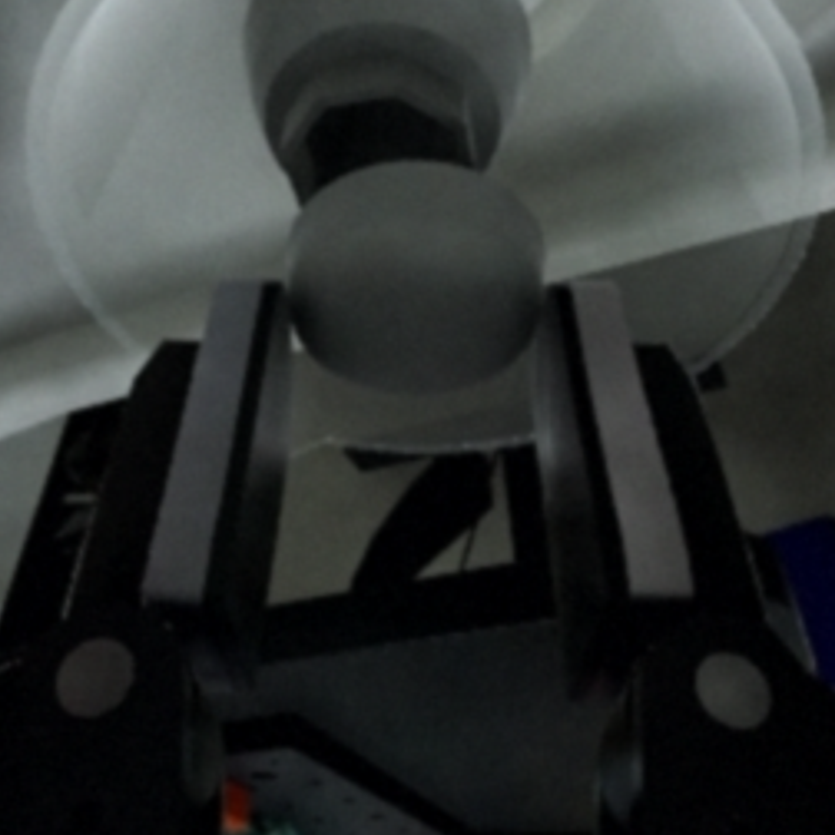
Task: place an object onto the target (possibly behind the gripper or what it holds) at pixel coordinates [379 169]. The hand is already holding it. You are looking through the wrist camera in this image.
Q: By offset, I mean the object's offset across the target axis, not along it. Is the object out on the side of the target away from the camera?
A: Yes
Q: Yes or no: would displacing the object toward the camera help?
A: Yes
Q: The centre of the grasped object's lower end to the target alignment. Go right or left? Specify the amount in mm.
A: Left, 5 mm
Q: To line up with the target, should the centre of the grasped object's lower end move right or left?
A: Left
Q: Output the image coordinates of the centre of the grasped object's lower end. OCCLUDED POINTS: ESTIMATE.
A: (414, 264)
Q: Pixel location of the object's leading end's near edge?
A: (421, 160)
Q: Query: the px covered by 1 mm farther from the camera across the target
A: 6.6
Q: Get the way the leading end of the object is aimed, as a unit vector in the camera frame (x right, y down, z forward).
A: [0.03, -0.71, 0.71]
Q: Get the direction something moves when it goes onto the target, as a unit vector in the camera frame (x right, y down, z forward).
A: [0.04, -0.72, 0.69]
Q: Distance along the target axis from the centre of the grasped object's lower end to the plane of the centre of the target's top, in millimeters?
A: 11 mm
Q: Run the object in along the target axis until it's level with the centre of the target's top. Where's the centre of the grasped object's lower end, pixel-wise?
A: (416, 202)
